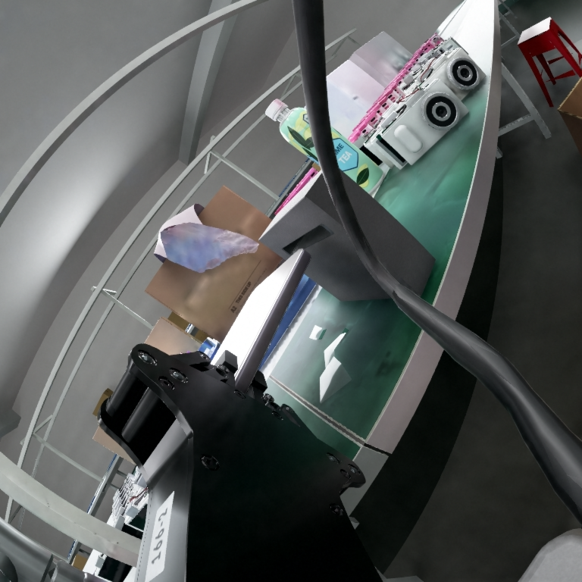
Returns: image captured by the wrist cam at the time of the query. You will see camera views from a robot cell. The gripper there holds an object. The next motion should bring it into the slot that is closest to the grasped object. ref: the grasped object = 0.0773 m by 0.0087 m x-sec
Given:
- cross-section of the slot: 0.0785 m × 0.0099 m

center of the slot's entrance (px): (303, 242)
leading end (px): (280, 272)
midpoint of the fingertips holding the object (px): (234, 374)
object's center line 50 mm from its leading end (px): (251, 325)
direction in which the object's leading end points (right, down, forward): [0.35, -0.71, 0.61]
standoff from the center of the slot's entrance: 29.3 mm
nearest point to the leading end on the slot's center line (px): (283, 273)
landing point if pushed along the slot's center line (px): (300, 242)
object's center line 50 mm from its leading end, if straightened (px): (243, 330)
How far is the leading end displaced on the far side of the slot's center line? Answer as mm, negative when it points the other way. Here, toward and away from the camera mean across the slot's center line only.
+2.7
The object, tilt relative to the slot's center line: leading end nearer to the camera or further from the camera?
further
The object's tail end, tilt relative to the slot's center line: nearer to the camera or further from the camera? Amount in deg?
nearer, 25°
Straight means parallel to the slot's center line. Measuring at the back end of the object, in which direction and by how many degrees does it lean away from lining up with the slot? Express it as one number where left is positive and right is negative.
-3°
